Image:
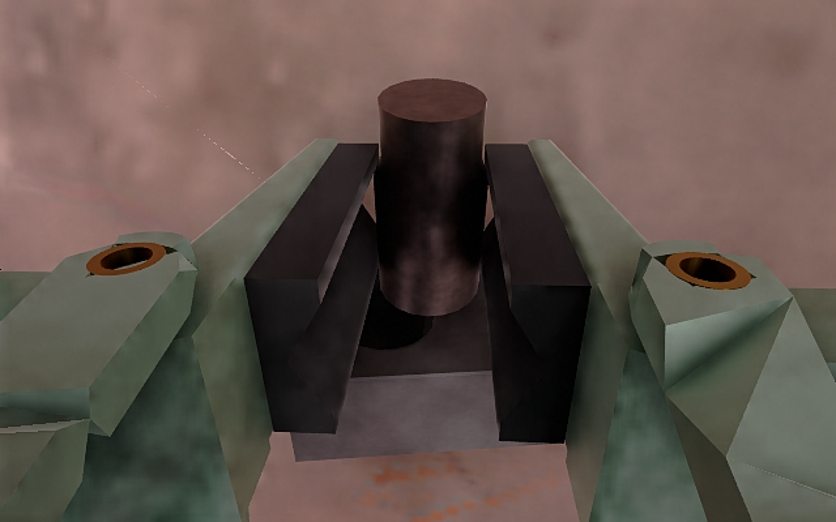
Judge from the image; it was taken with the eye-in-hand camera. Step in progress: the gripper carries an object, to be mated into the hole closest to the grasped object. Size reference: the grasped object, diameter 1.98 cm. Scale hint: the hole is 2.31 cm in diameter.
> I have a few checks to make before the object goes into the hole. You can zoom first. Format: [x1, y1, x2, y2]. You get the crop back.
[210, 0, 670, 460]
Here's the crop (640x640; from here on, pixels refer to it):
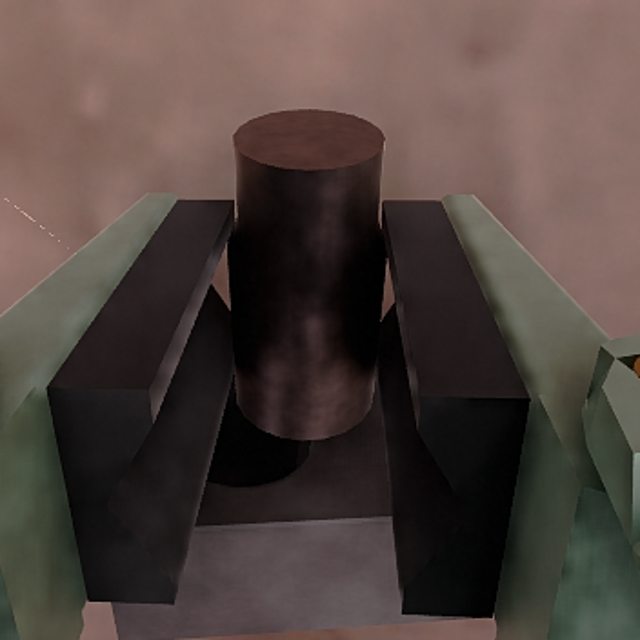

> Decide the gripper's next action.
Swing the object's tail end 4 degrees right and 3 degrees toward the camera, pivoting on its leading end. Move the object 9.0 mm left. Then slide it straight in.

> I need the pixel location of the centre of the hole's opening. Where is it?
(241, 426)

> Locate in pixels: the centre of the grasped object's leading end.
(304, 391)

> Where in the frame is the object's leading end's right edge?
(373, 392)

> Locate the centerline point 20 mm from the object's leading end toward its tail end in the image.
(306, 274)

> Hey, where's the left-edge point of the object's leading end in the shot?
(235, 389)

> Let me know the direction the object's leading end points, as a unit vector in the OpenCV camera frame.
[0.00, 0.77, 0.64]

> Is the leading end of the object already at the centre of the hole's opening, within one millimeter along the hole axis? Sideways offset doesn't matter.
no

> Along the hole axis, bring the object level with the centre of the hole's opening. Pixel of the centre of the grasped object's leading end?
(299, 432)
